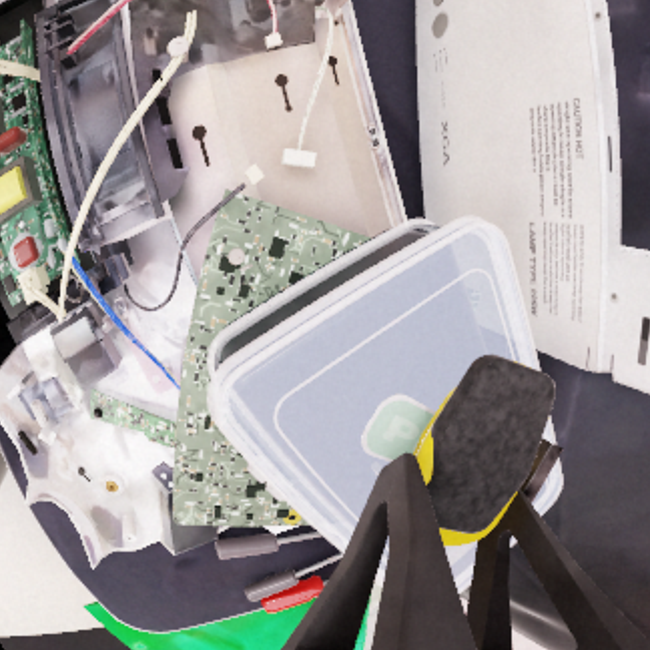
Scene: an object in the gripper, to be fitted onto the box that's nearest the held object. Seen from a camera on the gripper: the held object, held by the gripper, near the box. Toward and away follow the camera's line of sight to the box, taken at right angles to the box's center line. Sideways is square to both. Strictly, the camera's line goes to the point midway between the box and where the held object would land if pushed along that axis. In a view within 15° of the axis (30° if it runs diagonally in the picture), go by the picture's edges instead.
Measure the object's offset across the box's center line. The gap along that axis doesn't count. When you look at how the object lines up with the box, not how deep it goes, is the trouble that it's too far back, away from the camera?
No

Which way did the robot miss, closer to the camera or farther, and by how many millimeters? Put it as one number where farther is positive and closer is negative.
-23.0 mm

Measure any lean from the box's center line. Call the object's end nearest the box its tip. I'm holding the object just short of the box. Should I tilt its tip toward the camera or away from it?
Toward the camera.

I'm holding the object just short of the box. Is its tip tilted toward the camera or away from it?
Away from the camera.

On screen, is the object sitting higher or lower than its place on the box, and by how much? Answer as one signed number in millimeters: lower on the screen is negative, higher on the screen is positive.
+8.4 mm

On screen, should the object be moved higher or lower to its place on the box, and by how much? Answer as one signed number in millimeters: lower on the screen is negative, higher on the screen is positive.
-8.4 mm

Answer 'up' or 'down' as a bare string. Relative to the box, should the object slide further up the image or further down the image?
down
